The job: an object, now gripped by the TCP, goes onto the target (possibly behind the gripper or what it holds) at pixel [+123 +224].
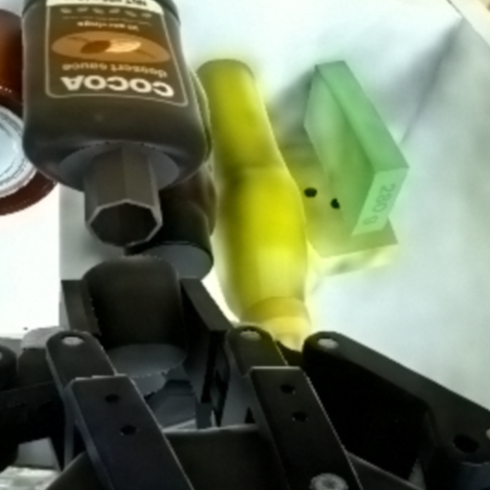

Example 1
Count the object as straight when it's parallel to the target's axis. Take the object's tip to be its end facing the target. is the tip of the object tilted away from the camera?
no
